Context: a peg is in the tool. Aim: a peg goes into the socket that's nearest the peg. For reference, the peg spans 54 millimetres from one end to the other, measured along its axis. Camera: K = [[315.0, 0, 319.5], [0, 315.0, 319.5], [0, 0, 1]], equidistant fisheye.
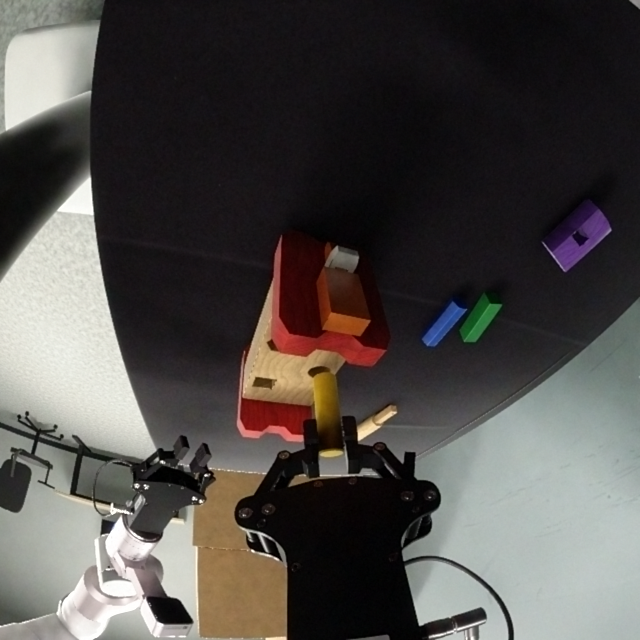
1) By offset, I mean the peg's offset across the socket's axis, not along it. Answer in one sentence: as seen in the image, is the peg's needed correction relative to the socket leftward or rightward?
Its needed correction is leftward.
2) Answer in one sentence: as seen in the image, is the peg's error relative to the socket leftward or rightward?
Its error is rightward.
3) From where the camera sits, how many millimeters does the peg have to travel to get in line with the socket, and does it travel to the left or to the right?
3.2 mm, to the left
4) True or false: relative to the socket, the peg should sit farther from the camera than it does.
True
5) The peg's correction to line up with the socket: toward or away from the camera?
Away
